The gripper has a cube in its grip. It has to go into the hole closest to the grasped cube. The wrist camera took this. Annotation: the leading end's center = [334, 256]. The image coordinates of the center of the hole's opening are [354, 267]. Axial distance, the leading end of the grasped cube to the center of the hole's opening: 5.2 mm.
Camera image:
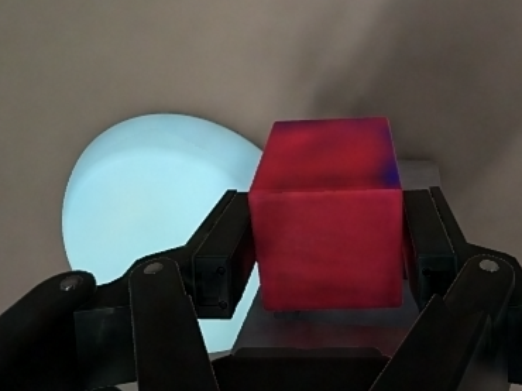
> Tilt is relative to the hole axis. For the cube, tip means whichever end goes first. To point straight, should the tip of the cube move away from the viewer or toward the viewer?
toward

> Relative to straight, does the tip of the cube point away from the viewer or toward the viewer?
away

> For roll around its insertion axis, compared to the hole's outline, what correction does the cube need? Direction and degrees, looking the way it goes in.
Clockwise 7°

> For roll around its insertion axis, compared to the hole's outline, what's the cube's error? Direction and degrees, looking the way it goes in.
Counterclockwise 7°

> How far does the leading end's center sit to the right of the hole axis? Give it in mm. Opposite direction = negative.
-7.8

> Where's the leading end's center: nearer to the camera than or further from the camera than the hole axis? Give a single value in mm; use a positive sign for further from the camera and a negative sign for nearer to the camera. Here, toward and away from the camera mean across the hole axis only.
+0.8

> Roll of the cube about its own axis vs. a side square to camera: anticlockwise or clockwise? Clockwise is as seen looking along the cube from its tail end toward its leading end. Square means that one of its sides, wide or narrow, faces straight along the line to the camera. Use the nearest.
clockwise

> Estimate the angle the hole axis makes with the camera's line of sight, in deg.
50

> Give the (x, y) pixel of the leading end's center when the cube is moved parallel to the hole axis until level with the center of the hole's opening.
[335, 267]

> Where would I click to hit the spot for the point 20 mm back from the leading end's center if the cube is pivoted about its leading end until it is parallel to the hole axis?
[331, 212]
